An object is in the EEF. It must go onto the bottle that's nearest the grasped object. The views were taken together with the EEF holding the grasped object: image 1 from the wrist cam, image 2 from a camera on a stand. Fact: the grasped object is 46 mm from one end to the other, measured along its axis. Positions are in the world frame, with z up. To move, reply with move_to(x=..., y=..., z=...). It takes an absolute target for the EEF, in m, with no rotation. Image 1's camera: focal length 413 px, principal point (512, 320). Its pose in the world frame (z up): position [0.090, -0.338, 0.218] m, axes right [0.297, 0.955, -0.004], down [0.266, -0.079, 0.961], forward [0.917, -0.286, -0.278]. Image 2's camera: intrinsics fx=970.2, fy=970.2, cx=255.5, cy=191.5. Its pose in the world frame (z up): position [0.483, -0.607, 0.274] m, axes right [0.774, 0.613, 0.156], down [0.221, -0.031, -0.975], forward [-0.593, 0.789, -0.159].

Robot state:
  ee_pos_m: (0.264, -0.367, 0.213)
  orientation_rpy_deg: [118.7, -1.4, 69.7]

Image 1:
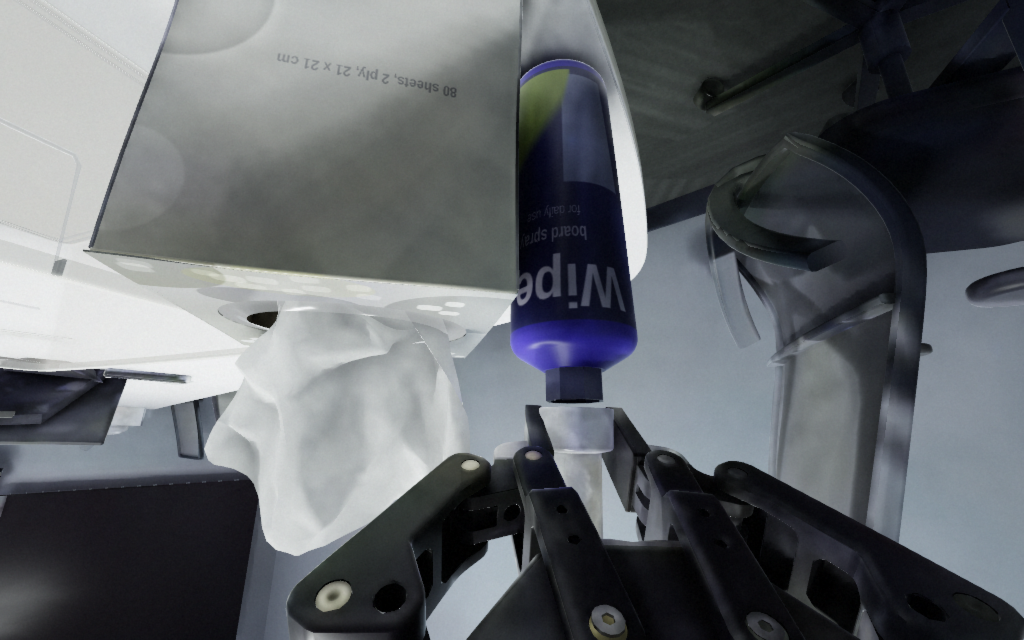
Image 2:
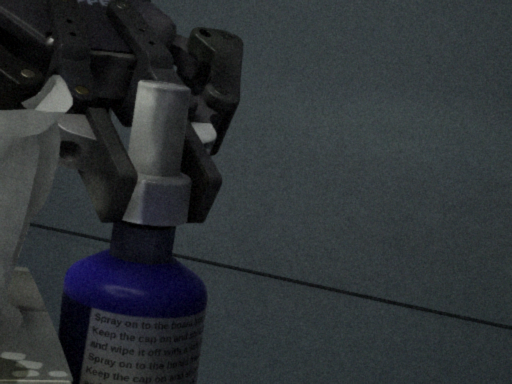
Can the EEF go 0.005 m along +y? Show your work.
Now at (0.264, -0.367, 0.213)
Move by (0.000, 0.005, 0.000)
x: 0.264 + 0.000 = 0.264
y: -0.367 + 0.005 = -0.362
z: 0.213 + 0.000 = 0.213
Final answer: move_to(x=0.264, y=-0.362, z=0.213)
